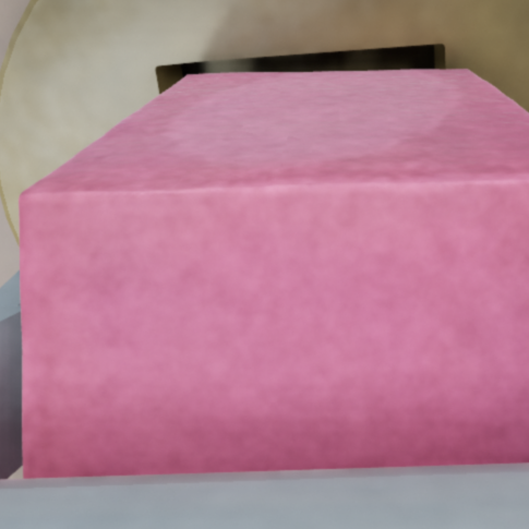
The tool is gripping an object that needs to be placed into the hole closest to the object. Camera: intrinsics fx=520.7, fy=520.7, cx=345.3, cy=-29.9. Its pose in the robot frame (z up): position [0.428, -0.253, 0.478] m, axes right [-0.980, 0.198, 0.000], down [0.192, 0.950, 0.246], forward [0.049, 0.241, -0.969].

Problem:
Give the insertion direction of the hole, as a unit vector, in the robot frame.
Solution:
[0.00, 0.00, -1.00]

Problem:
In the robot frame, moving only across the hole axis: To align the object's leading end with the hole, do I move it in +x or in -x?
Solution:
+x

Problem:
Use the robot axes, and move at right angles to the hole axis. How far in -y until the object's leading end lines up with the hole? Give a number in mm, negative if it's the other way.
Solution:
1

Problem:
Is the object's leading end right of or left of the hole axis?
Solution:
Right

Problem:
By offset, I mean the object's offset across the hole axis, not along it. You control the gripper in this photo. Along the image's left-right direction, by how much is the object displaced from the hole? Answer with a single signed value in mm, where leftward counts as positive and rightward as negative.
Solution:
-4 mm

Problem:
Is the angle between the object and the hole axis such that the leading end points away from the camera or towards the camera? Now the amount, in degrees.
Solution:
Away, 15 degrees

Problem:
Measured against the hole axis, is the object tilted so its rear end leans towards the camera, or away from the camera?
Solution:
Towards

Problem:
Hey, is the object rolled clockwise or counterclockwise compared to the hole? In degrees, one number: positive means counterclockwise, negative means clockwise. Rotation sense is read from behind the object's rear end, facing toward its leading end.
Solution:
-4

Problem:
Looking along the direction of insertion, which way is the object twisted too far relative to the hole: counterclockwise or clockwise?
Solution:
clockwise

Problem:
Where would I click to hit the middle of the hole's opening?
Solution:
(311, 181)

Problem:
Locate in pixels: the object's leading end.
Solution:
(329, 212)

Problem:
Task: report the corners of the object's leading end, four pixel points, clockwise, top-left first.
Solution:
(184, 72), (468, 67), (471, 351), (187, 359)

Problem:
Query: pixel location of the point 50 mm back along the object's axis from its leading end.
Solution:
(325, 419)

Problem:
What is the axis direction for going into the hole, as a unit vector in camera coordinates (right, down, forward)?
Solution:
[0.00, -0.25, 0.97]

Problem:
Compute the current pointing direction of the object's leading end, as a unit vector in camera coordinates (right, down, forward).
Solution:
[-0.02, 0.01, 1.00]

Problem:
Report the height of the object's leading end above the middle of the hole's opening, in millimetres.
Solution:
10 mm

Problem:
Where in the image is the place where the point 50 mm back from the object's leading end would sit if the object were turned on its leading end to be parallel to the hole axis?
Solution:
(315, 519)

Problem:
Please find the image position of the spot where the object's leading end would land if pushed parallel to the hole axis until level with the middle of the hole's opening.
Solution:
(330, 182)

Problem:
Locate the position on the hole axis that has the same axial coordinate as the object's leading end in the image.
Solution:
(308, 211)
